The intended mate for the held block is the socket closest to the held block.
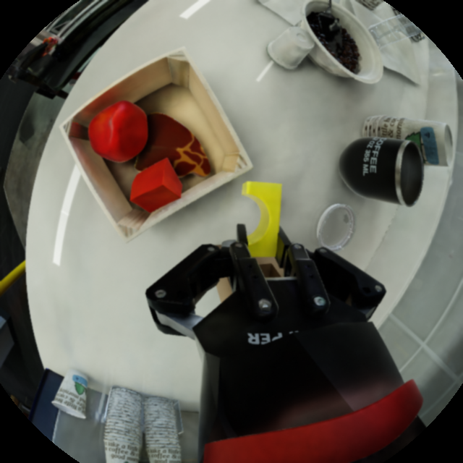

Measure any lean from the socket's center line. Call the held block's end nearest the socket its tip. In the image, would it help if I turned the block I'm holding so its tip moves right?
No
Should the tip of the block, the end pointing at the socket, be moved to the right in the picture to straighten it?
No
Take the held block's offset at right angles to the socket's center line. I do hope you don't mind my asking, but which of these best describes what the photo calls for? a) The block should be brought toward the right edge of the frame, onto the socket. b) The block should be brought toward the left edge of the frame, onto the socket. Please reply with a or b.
a
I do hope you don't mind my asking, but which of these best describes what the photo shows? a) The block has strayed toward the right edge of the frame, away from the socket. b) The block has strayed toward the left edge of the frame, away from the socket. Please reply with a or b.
b
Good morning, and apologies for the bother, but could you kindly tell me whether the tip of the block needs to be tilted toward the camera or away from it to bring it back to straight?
Away
